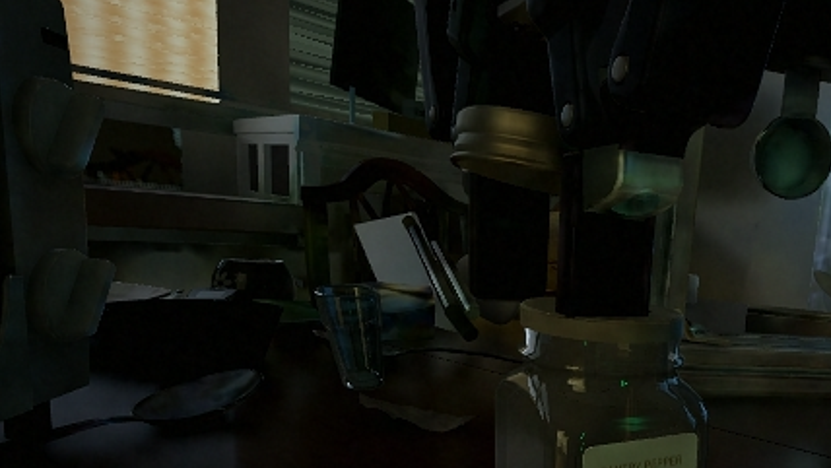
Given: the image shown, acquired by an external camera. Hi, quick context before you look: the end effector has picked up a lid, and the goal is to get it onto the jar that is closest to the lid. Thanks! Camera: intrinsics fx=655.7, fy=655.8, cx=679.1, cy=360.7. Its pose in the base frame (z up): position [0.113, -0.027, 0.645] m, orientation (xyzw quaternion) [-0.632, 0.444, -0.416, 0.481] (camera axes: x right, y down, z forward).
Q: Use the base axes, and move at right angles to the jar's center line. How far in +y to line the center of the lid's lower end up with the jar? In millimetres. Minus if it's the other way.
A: -17.8
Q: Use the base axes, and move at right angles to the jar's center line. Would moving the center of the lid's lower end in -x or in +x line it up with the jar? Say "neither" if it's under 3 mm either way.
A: neither
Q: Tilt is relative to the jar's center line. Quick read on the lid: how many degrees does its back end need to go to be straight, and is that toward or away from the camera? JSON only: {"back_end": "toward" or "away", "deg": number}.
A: {"back_end": "toward", "deg": 4}
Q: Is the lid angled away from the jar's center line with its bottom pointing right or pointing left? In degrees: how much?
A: left, 5 deg
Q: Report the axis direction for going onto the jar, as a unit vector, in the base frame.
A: [0.00, 0.00, -1.00]
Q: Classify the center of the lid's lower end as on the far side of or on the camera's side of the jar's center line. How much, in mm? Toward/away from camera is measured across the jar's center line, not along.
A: Hard to tell from this view: somewhere between 0.0 mm and 15.0 mm to the far side. A closer look or another angle would help.
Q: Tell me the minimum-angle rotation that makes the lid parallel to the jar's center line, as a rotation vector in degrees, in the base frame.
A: [-3, -6, 0]
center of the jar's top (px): (603, 306)
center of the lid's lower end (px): (546, 184)
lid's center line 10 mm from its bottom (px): (552, 143)
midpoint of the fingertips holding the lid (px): (549, 318)
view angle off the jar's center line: 83 deg
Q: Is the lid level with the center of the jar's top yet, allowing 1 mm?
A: no
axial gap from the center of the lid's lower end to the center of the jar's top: 28.4 mm
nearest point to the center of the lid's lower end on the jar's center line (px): (611, 190)
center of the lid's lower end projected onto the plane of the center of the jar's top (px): (539, 298)
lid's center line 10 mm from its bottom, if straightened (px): (548, 142)
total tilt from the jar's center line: 7 deg
